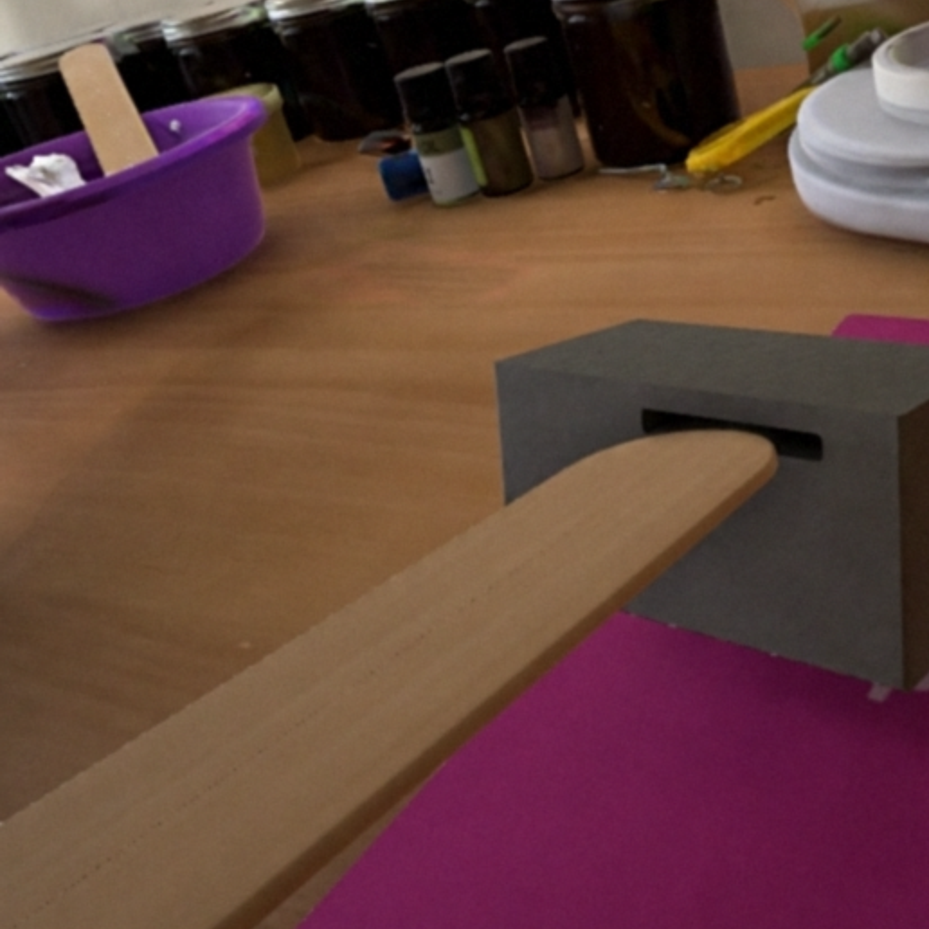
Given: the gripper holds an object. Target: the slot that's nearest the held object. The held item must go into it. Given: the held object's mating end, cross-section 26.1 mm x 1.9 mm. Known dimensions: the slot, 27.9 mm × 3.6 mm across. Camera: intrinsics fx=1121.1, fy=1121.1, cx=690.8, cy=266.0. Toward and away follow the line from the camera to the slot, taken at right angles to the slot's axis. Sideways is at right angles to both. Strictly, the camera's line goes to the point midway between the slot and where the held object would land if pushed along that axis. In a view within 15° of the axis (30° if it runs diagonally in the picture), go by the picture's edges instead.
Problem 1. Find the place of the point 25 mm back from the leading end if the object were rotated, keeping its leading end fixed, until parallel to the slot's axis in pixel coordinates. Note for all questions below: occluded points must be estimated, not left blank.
(579,501)
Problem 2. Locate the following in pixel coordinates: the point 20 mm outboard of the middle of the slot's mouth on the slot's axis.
(630,479)
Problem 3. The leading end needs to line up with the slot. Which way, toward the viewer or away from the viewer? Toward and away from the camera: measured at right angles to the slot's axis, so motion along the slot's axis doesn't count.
Away
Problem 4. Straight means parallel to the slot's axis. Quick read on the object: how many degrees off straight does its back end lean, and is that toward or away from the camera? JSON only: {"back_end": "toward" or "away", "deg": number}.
{"back_end": "toward", "deg": 2.4}
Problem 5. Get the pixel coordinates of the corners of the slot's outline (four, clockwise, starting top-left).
(640,407), (822,434), (823,462), (641,433)
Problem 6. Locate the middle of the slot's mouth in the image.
(727,433)
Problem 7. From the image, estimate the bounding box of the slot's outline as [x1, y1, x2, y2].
[640, 407, 823, 462]
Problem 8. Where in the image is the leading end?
(716,435)
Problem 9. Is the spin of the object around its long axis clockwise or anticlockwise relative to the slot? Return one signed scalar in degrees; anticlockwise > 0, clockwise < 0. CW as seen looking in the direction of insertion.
6.6
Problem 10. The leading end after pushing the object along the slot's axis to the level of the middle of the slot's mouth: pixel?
(754,417)
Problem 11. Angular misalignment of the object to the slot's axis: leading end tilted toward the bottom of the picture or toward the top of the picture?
Up
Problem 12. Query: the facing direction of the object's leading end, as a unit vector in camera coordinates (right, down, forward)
[0.50, -0.21, 0.84]
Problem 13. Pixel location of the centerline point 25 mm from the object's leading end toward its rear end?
(597,520)
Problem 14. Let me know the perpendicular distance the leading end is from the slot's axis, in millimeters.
5.0
